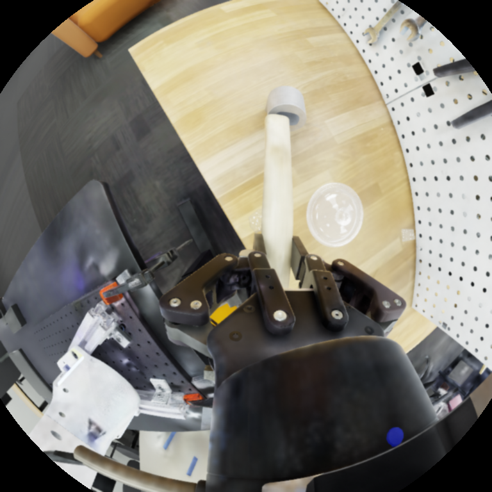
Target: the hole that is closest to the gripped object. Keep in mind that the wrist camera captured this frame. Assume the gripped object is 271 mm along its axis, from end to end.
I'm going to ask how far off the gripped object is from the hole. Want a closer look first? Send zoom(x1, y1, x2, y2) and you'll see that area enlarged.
zoom(220, 90, 330, 200)
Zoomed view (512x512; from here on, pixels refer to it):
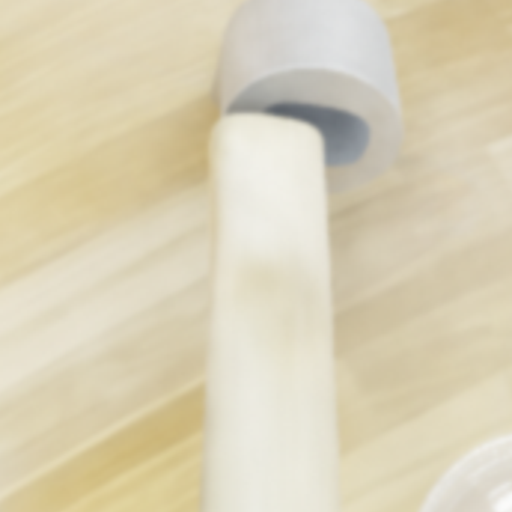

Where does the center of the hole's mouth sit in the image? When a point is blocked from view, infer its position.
(312, 135)

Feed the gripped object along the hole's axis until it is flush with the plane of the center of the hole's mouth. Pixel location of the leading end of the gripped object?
(265, 133)

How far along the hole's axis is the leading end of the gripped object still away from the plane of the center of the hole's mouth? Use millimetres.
2.2 mm

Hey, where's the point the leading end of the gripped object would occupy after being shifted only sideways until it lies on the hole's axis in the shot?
(312, 140)

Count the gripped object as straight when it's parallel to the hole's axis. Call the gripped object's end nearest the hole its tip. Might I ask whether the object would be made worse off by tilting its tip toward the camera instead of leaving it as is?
Yes

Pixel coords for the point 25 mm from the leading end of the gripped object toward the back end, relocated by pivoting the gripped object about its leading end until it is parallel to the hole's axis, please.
(266, 208)

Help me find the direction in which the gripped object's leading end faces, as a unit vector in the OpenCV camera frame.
[0.06, -0.99, 0.15]

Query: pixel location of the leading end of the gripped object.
(265, 139)
